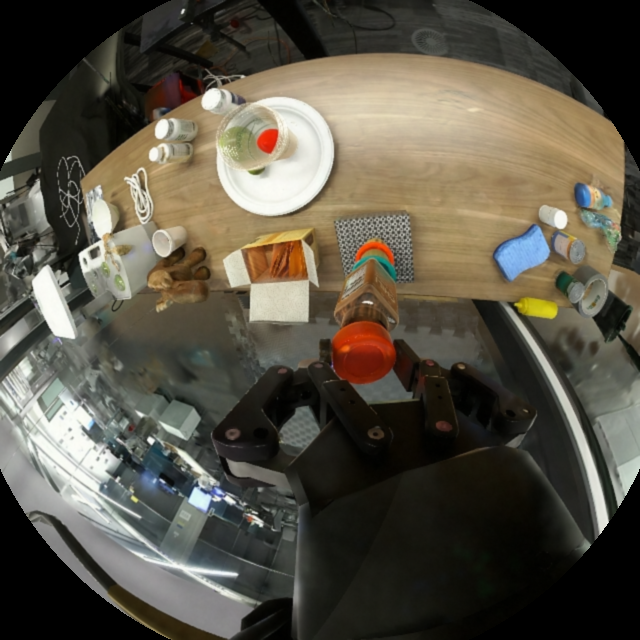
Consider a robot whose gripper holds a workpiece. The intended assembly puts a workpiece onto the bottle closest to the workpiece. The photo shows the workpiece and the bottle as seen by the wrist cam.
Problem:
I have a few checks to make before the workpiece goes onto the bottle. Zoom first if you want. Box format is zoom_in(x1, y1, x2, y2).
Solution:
zoom_in(300, 280, 400, 380)
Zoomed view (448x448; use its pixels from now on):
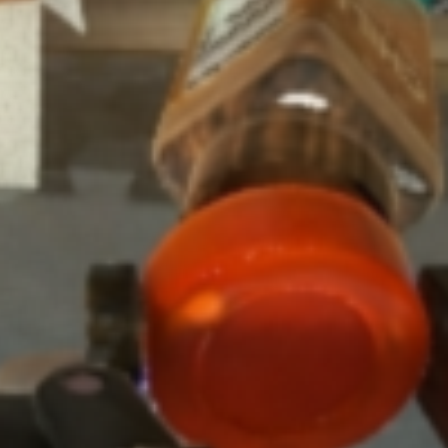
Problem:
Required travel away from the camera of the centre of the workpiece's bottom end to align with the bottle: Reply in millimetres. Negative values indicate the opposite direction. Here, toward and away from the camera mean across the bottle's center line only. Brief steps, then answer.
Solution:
Leading end at (275, 304), bottle at (285, 249)
Gap along the axis ≈ 14.3 mm
Pushed straight on, it lands at (283, 251)
Its miss has a component of 2.2 px away from the camera
Scale that way ≈ 4.75 px/mm
Offset = 2.2 / 4.75 = 0.5 mm
Answer: -0.5
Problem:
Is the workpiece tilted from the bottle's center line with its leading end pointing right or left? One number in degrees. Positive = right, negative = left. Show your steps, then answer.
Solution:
Leading end at (275, 304)
10 mm back along its center line: (285, 344)
If it were straight, that would be at (269, 345)
The difference has a component of 15.2 px right
At about 6.57 px/mm, that's 15.2 / 6.57 = 2.3 mm
Its rear end leans asin(2.3 / 10) = 13° that way, so its leading end points left
Answer: -13
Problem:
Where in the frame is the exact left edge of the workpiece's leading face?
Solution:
(135, 303)
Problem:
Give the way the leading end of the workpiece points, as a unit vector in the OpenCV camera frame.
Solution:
[0.00, -0.51, 0.86]
